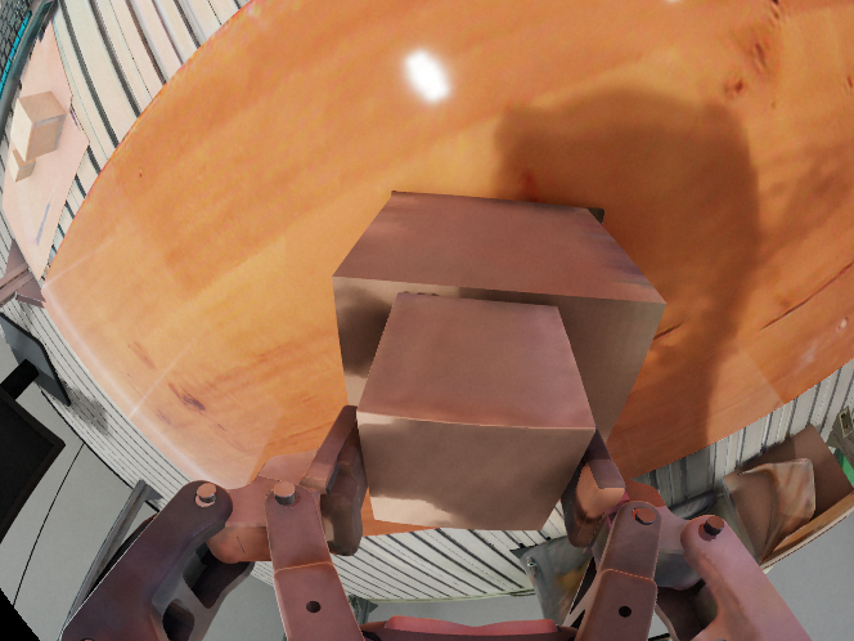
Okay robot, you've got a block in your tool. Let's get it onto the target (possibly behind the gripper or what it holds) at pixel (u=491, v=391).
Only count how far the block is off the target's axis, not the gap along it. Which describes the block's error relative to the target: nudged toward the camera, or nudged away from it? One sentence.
It's nudged toward the camera.
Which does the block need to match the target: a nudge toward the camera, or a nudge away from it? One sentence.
It needs a nudge away from the camera.
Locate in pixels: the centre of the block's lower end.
[470, 361]
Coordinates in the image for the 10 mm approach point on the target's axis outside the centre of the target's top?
[492, 408]
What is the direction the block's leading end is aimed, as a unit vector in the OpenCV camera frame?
[0.05, -0.47, 0.88]
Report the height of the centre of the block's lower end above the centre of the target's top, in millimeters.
1.0
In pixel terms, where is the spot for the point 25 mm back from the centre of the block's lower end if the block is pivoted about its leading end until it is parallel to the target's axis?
[469, 406]
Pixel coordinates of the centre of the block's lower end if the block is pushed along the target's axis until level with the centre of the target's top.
[470, 360]
